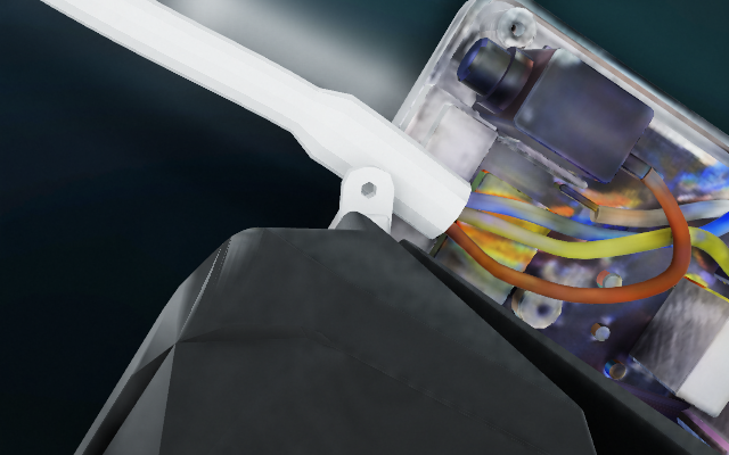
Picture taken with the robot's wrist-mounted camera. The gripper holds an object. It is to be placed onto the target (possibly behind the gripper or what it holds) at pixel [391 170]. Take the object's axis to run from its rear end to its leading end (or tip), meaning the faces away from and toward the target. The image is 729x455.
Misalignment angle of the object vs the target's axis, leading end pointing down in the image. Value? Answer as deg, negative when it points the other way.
1

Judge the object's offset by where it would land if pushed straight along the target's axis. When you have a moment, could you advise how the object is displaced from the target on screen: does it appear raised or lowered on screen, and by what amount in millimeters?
Lowered, 9.3 mm

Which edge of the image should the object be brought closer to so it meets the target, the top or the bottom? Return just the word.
top

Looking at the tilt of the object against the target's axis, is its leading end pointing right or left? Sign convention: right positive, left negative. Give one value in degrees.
-1
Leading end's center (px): (362, 230)
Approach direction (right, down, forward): [-0.12, -0.24, 0.96]
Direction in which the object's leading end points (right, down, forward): [-0.15, -0.22, 0.97]
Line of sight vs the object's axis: 15°

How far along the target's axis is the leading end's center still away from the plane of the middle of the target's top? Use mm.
Unclear from nearly end-on: about 0 to 12 mm. A look from the side would help.
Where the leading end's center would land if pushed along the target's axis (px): (360, 228)
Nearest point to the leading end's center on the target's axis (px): (392, 171)
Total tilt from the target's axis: 2°
